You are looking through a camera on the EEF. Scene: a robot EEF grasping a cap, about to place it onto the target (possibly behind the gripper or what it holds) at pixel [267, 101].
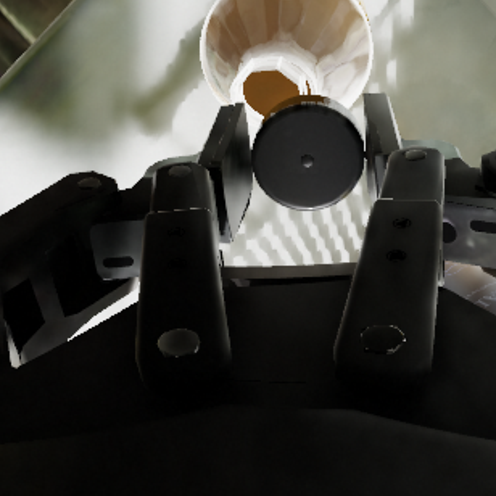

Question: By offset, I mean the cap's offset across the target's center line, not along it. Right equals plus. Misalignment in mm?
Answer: 14.1 mm
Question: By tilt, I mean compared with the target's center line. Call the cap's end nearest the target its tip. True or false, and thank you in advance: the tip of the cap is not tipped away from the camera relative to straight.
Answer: False
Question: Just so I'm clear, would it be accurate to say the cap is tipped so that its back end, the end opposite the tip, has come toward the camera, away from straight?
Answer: Yes
